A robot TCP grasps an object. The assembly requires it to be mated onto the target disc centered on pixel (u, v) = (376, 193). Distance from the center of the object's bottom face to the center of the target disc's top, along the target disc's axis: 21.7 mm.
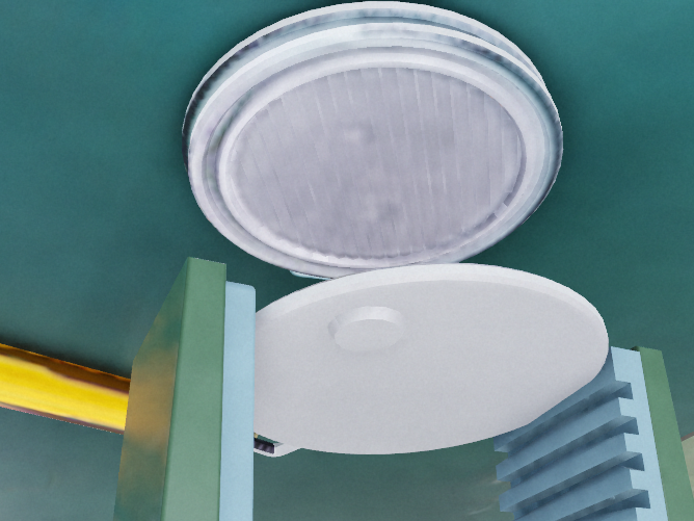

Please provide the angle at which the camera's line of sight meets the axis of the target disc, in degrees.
52
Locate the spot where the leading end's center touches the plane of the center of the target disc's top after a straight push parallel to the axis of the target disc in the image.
(378, 215)
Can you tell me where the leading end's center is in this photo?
(391, 375)
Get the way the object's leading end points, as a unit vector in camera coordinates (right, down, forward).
[-0.08, -0.91, 0.42]
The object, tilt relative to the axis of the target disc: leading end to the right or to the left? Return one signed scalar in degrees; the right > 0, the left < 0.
-1
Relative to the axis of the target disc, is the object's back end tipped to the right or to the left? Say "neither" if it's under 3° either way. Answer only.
neither
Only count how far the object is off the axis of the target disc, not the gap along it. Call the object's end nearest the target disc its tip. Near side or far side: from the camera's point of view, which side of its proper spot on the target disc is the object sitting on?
Far side
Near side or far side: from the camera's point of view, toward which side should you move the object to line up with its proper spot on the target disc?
Near side
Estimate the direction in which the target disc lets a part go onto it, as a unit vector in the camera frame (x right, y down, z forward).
[-0.06, -0.90, 0.43]
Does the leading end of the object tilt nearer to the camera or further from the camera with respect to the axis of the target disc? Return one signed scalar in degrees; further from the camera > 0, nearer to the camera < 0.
-1
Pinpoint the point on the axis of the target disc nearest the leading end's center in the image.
(389, 358)
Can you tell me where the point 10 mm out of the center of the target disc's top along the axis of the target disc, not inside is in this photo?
(382, 265)
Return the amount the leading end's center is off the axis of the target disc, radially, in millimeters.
4.1
